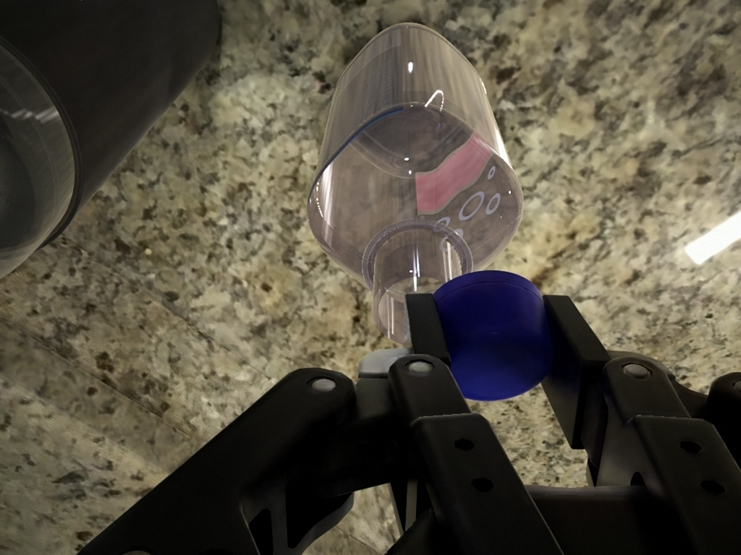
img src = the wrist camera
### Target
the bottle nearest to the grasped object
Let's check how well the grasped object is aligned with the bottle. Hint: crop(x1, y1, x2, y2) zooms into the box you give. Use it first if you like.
crop(391, 190, 741, 540)
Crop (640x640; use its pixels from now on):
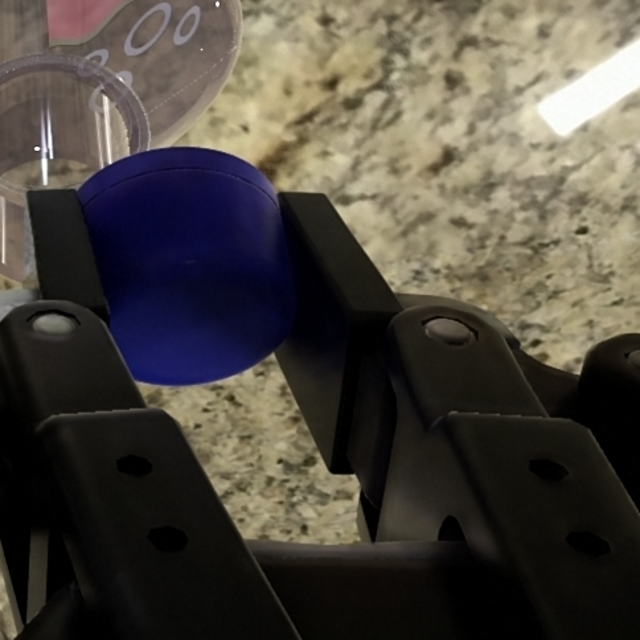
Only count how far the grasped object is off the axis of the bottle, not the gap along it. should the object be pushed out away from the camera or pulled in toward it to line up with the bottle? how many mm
pushed out away from the camera, 1.0 mm
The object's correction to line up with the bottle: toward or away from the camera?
Away
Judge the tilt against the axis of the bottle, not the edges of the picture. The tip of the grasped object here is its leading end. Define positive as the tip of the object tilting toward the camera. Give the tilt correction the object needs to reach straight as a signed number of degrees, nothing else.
-13
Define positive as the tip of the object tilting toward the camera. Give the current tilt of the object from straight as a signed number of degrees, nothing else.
13
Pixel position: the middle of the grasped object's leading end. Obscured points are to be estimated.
(169,219)
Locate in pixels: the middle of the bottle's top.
(52,220)
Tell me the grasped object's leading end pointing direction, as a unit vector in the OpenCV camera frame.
[0.00, -0.72, 0.69]
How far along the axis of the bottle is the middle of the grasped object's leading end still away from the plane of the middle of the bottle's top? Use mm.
4.2 mm
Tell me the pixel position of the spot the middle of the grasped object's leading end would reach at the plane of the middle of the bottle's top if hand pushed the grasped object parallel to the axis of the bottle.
(166,201)
